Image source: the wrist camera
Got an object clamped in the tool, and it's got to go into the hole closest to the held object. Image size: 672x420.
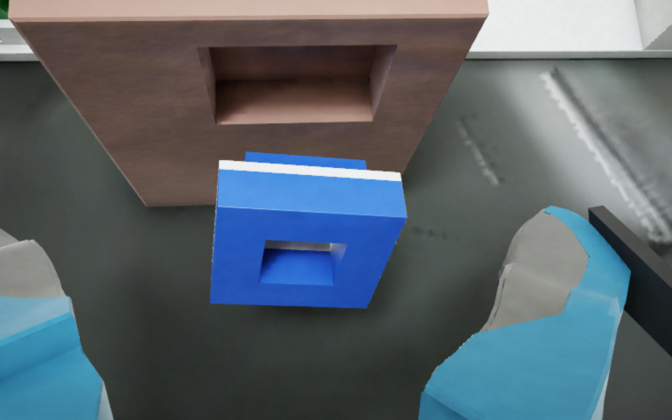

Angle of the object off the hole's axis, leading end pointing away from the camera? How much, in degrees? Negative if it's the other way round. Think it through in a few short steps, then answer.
If it were straight, the object would be seen about 74° from end-on
It's seen about 52° from end-on
Its tail end leans 74 - 52 = 22° nearer to the camera, so its leading end points further from the camera
So: 22

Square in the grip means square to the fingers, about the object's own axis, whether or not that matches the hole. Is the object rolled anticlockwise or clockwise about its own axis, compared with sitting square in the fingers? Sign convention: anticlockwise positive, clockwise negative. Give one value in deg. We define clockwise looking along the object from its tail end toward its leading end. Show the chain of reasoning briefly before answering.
Across its leading end, its midline runs from [241, 189] to [353, 196]
Square in the fingers, that would run from [241, 194] to [354, 190]
So it's rolled about 9° clockwise
So: -9

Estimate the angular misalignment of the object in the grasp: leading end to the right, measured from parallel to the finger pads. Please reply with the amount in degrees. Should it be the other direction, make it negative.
0

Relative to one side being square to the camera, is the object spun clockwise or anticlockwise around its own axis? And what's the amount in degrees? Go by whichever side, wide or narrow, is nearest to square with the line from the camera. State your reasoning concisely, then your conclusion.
Across its leading end, its midline runs from [241, 189] to [353, 196]
Square to the camera, that would run from [241, 194] to [354, 190]
So it's rolled about 9° clockwise
So: Clockwise, 9 deg

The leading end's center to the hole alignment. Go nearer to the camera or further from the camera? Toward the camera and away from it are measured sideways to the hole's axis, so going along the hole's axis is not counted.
Nearer

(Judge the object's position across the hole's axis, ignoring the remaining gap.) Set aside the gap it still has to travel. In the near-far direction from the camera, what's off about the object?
It's too far from the camera.

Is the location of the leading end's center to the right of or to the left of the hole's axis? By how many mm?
Left, 0.7 mm

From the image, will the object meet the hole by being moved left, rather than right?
No

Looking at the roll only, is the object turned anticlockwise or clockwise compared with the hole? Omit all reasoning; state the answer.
Clockwise

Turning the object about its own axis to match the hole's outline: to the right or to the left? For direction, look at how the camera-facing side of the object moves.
Left

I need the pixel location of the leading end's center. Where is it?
[298, 192]

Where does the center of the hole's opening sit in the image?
[296, 89]

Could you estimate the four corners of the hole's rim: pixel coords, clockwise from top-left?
[196, 47], [397, 44], [372, 121], [215, 124]

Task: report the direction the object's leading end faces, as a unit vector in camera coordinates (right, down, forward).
[-0.06, -0.80, 0.60]

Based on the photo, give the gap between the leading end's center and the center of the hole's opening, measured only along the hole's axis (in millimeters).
22.0 mm

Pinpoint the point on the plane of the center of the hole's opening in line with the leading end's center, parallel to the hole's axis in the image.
[295, 117]
